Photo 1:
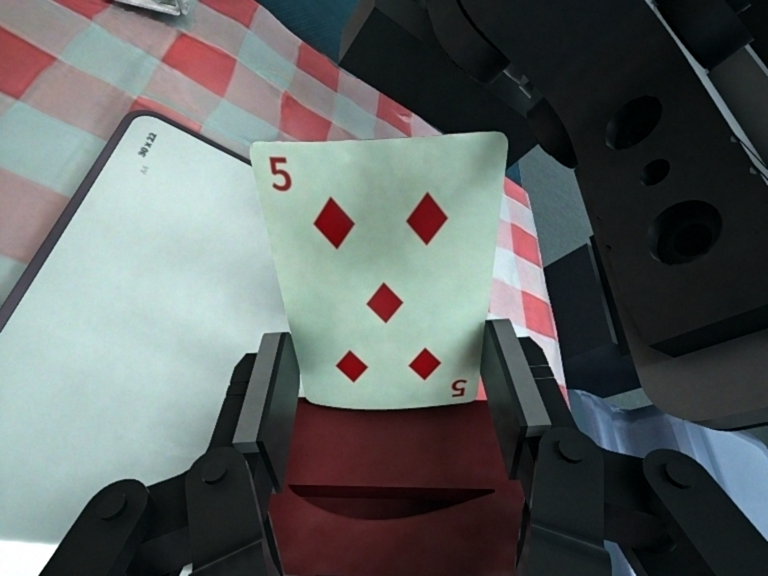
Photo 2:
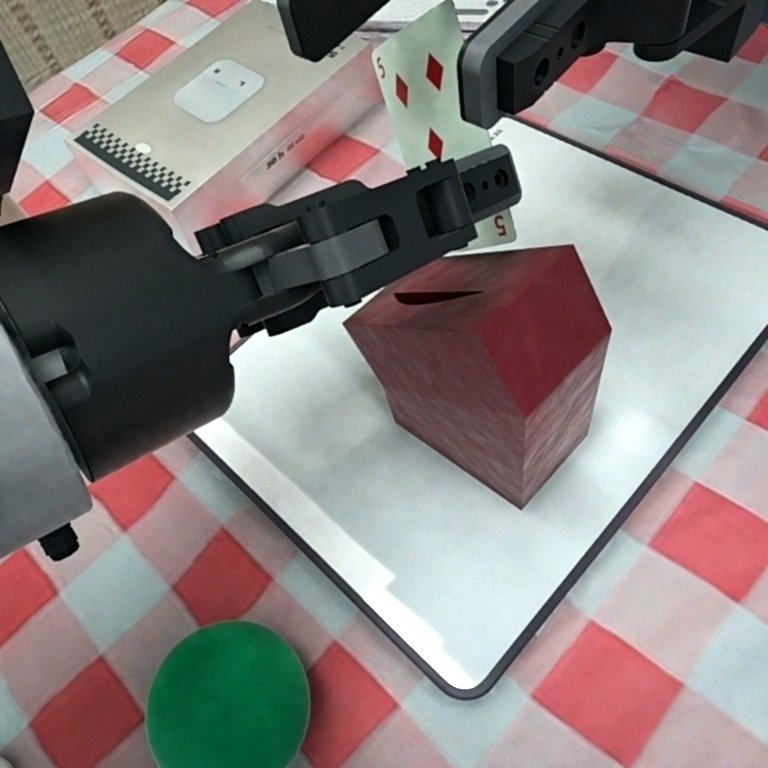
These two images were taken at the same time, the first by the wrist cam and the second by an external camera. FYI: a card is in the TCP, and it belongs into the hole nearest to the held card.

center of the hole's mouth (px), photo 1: [390, 503]
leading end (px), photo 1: [390, 405]
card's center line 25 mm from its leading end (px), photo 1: [387, 349]
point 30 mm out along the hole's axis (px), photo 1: [389, 472]
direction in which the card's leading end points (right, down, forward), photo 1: [0.04, 0.81, 0.59]
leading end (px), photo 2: [469, 249]
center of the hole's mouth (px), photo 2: [427, 298]
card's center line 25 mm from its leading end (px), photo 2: [451, 190]
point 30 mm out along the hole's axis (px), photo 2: [389, 234]
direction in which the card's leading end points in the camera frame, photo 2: [0.32, 0.91, 0.27]
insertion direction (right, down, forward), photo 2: [0.50, 0.77, 0.40]
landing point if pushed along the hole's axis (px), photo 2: [473, 257]
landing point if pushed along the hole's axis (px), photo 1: [390, 409]
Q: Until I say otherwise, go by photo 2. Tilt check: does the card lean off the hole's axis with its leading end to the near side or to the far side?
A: near side
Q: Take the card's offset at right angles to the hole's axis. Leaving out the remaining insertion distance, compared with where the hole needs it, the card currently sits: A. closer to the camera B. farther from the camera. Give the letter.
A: B
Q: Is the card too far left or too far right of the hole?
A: right
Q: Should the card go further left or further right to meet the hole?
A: left
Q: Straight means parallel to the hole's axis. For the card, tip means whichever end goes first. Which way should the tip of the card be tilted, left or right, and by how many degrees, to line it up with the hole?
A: Right, 12 degrees
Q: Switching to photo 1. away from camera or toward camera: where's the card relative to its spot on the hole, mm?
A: away from camera, 28.7 mm
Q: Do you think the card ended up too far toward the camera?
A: No
